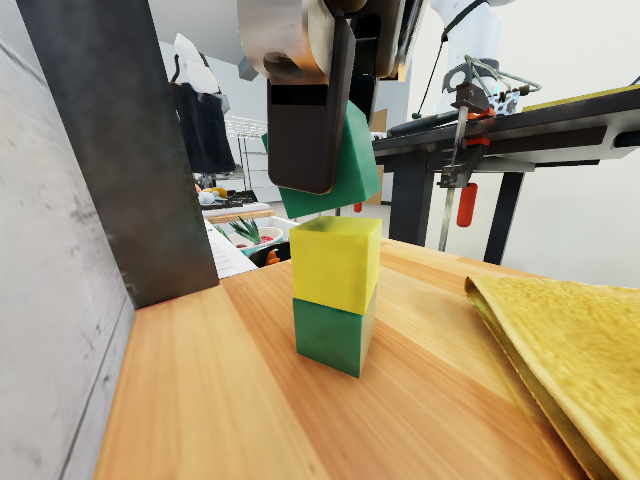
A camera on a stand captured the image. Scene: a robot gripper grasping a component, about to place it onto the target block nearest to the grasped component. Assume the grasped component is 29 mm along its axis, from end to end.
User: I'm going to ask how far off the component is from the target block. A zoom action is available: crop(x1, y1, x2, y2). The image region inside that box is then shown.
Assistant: crop(230, 150, 410, 330)
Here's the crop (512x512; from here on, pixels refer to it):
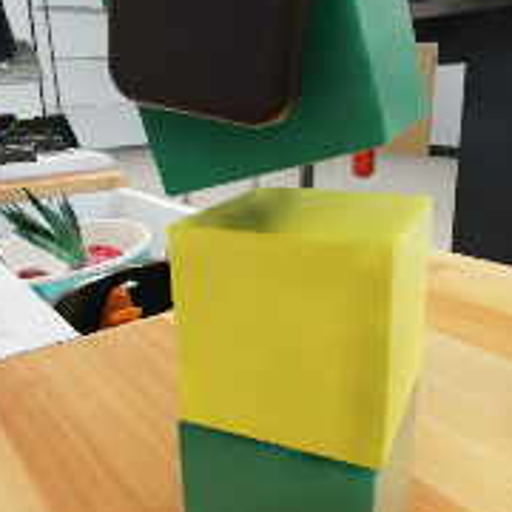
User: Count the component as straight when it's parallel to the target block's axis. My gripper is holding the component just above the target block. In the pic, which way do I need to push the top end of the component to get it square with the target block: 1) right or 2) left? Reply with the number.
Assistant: 1
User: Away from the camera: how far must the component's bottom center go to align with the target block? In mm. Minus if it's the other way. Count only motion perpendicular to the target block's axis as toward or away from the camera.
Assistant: -0.7
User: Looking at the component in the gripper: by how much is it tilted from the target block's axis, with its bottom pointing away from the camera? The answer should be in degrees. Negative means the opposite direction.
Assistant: -2
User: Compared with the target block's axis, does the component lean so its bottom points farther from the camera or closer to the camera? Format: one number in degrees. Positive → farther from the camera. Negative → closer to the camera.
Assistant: -2
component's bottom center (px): x=307, y=153
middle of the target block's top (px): x=310, y=207
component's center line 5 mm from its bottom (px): x=297, y=117
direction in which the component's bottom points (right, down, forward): [0.28, 0.93, 0.23]
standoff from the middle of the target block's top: 7.5 mm
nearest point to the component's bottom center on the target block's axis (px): x=310, y=153
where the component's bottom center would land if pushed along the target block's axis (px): x=307, y=206
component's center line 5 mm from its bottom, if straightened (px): x=307, y=115
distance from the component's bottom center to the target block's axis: 0.9 mm
